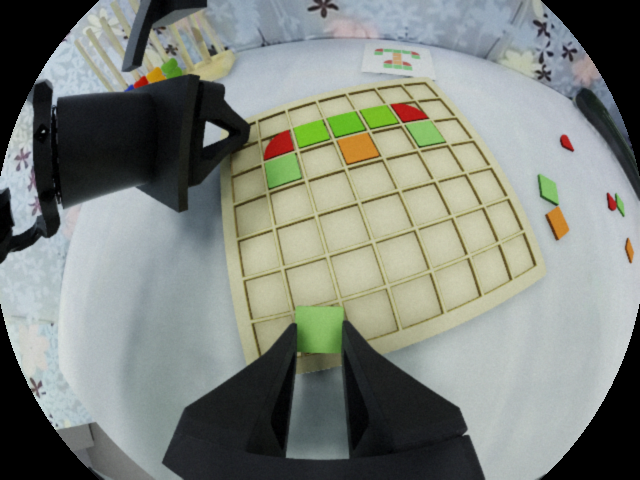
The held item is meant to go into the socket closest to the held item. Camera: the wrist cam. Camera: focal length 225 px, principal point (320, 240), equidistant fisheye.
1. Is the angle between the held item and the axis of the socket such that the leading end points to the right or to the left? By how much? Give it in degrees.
Hard to tell from this view: probably between 18 deg left and 13 deg right. I'd look again from closer, or from another side.

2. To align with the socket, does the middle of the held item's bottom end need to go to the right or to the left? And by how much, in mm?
left, 0.5 mm

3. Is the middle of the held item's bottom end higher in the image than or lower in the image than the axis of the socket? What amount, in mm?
higher, 1.7 mm

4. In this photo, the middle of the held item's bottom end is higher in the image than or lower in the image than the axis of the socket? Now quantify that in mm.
higher, 1.7 mm

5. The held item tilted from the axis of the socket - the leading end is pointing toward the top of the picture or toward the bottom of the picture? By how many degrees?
Can't tell exactly from this view: probably between 31 deg up and 1 deg down. I'd look again from closer, or from another side.

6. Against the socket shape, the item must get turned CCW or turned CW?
CCW

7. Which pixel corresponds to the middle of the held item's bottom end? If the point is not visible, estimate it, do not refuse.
(319, 329)

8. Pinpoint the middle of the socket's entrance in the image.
(321, 330)

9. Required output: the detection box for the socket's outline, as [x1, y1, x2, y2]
[294, 303, 349, 355]

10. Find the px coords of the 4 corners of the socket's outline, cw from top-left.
(294, 314), (338, 303), (349, 345), (305, 355)

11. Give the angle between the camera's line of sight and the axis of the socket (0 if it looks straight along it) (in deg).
10 deg

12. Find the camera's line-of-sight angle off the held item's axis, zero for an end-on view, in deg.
10 deg

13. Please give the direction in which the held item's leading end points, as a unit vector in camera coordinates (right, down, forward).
[0.06, 0.23, 0.97]

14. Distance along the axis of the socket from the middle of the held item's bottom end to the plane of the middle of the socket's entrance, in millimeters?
Can't tell exactly when looking along the axis: roughly 3 to 17 mm. A side view would help.

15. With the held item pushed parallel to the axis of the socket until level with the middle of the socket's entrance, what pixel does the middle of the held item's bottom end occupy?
(322, 327)
